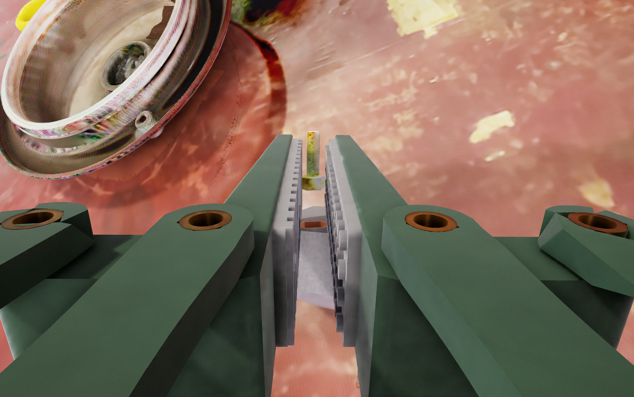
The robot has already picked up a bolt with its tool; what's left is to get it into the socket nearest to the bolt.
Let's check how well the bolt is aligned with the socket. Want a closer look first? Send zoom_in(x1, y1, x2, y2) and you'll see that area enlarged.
zoom_in(230, 110, 390, 270)
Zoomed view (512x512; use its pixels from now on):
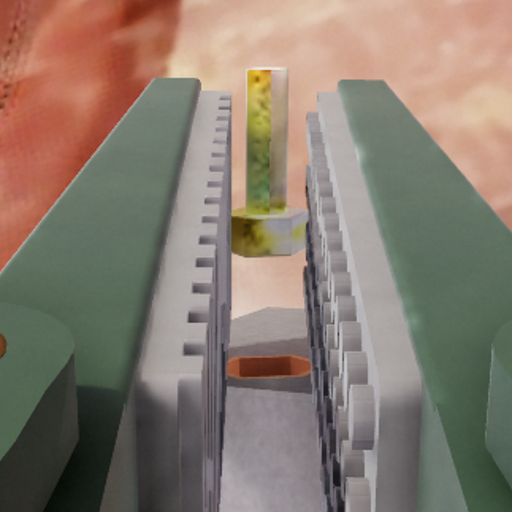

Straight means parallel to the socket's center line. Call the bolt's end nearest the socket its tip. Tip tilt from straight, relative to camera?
5° away from the camera.
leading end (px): (266, 249)
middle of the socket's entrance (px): (267, 366)
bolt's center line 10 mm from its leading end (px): (262, 148)
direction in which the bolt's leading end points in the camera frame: [0.03, 0.97, 0.24]
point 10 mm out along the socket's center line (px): (263, 266)
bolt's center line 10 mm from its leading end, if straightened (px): (262, 147)
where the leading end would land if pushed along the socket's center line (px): (270, 365)
